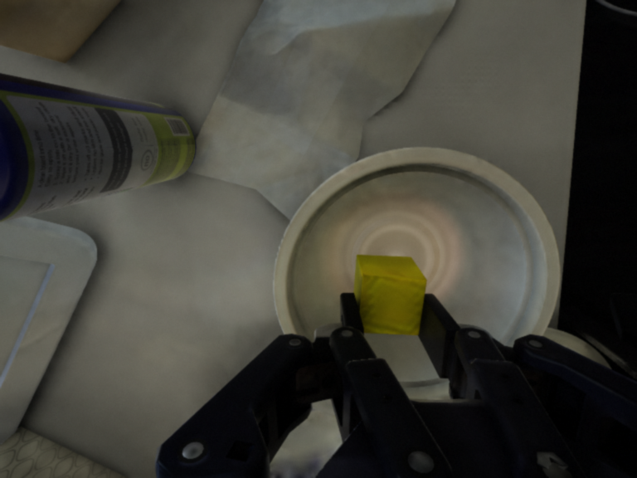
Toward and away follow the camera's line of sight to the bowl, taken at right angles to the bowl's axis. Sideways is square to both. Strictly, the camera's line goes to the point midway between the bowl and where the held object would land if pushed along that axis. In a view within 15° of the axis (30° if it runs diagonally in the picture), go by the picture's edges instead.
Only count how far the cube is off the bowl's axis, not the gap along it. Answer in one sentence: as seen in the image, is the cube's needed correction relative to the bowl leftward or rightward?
Its needed correction is rightward.

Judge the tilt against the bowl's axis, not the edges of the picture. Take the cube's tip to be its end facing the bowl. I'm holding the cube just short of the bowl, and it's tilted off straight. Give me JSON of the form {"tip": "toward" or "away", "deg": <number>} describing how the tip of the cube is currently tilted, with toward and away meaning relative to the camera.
{"tip": "toward", "deg": 2}

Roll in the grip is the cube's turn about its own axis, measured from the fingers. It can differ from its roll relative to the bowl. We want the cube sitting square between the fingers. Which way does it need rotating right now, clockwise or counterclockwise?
It needs rotating counterclockwise, by 2°.

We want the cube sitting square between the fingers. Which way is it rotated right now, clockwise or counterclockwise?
Right now it's rotated clockwise, by 2°.

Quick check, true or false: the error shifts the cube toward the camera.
True

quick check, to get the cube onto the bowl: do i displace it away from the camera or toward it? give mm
away from the camera, 14.5 mm
